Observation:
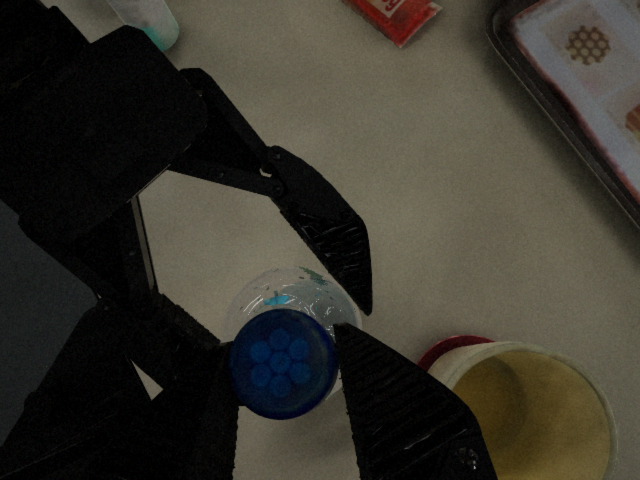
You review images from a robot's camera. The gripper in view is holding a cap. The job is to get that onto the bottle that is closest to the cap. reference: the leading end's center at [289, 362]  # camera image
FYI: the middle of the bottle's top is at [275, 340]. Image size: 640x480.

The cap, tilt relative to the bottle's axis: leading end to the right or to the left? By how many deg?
Right, 1°
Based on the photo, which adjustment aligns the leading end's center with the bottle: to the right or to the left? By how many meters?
Left, 0.0067 m
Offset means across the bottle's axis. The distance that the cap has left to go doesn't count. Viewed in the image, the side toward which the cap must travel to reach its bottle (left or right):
Left
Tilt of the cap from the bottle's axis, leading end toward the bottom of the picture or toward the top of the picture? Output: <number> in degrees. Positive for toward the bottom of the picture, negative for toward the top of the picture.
6
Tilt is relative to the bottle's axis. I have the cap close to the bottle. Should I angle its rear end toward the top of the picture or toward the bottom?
Bottom
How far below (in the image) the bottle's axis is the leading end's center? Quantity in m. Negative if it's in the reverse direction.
0.0062
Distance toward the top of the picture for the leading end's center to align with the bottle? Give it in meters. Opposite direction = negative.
0.0062
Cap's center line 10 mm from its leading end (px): [283, 362]
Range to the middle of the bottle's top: 16.1 cm
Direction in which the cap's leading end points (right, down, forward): [0.09, 0.27, 0.96]
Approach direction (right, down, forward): [0.07, 0.17, 0.98]
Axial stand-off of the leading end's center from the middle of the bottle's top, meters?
Can't tell exactly from nearly end-on: probably 0.0050 to 0.0220 m. A look from the side would settle it.
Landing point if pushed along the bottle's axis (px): [294, 358]
